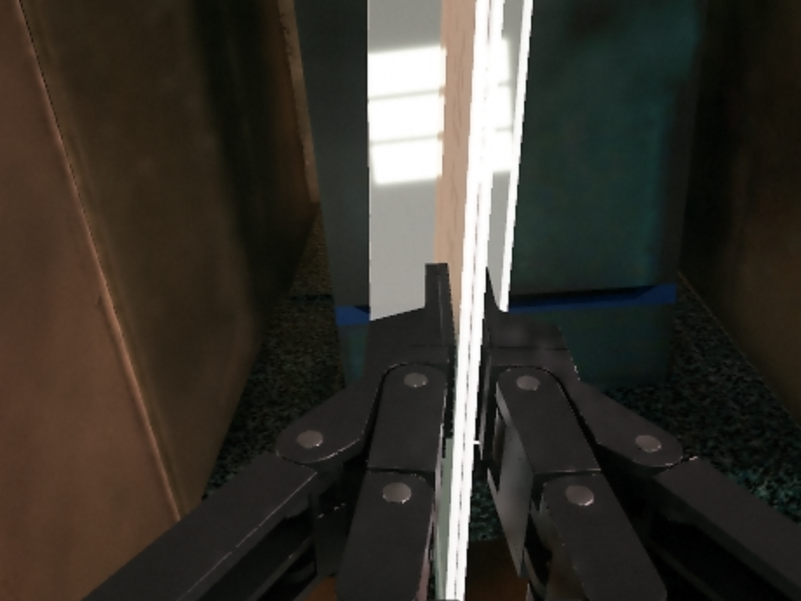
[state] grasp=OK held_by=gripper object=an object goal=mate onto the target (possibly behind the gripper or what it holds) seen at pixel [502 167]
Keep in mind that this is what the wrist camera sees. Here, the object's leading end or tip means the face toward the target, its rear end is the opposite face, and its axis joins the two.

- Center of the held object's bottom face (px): [443, 161]
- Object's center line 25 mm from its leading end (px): [446, 183]
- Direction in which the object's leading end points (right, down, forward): [0.01, -0.45, 0.90]
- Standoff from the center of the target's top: 80.3 mm
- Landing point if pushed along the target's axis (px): [437, 107]
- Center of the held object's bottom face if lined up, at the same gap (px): [529, 237]
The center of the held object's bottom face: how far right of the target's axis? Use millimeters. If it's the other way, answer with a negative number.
-27.7
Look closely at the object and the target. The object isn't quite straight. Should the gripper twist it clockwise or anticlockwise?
anticlockwise
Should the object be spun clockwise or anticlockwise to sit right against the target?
anticlockwise
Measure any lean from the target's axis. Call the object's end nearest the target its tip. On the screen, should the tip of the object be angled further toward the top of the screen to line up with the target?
Yes
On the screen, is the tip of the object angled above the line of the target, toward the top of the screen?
No
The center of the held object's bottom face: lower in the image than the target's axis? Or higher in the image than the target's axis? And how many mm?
24.2 mm higher
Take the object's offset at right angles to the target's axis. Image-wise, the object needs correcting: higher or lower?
Lower
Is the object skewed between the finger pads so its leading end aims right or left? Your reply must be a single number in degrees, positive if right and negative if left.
+1
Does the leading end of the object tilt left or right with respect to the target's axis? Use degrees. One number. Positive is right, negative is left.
0
